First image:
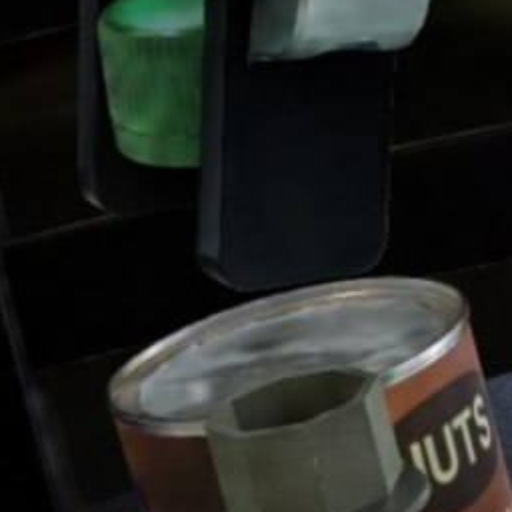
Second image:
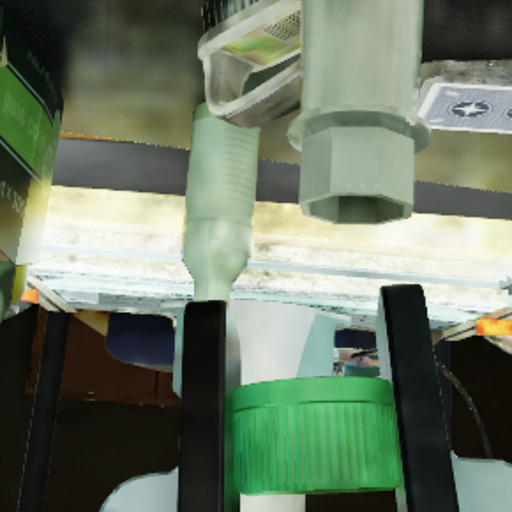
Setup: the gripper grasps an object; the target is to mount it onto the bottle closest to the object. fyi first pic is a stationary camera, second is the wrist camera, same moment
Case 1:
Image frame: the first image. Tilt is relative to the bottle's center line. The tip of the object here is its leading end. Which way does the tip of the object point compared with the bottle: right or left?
Left

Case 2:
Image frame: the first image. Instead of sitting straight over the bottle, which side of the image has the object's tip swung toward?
Left

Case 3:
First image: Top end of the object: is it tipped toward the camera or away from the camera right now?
toward

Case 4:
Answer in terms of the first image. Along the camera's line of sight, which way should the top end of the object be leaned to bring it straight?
Away from the camera

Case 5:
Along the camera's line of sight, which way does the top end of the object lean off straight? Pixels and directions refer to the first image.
Toward the camera

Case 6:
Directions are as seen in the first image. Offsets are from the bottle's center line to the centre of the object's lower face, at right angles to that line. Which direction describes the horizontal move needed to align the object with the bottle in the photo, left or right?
Left

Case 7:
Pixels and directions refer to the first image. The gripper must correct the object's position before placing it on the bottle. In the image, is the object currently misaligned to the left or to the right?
To the right

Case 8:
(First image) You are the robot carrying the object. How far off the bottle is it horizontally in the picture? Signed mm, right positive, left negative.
+1.2 mm

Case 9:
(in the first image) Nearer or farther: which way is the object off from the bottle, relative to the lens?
Farther

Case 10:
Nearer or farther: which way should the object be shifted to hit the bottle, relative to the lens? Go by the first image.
Nearer

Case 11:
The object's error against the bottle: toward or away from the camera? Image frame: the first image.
Away
